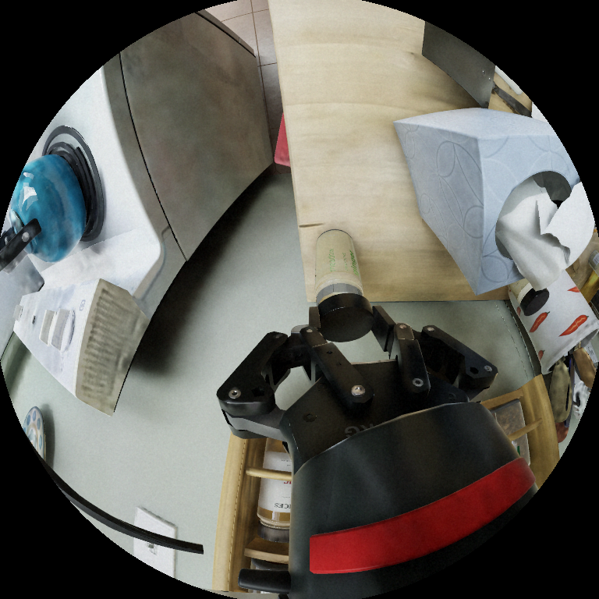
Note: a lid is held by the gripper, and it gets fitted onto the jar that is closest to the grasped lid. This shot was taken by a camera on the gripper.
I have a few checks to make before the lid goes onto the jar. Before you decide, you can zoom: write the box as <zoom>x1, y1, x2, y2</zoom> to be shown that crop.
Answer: <zoom>300, 240, 400, 340</zoom>
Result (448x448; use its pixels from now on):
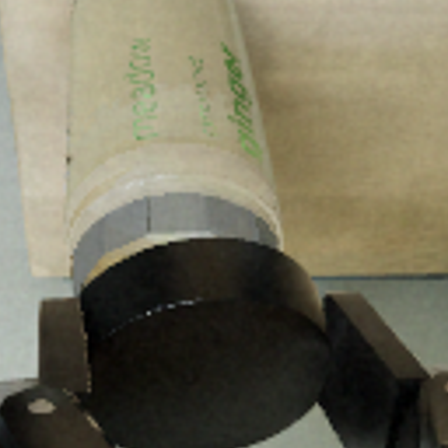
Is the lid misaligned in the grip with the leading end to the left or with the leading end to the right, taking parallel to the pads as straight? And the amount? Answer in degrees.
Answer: 0 deg
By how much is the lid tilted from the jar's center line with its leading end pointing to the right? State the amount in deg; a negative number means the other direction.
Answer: -4
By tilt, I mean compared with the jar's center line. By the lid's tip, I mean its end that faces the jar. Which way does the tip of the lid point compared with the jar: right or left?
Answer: Left
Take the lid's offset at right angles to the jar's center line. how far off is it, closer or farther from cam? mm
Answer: closer, 4 mm
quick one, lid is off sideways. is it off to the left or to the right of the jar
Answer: to the right
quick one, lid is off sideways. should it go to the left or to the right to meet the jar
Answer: to the left
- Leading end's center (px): [194, 328]
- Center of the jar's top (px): [178, 301]
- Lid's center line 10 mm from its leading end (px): [200, 370]
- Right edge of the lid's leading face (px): [320, 311]
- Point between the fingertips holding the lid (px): [197, 339]
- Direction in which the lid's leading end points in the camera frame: [0.01, -0.72, 0.69]
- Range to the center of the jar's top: 18.8 cm
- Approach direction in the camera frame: [0.08, -0.74, 0.67]
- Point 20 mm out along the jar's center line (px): [182, 384]
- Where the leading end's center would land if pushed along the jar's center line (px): [191, 288]
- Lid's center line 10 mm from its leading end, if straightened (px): [196, 371]
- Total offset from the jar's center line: 4 mm
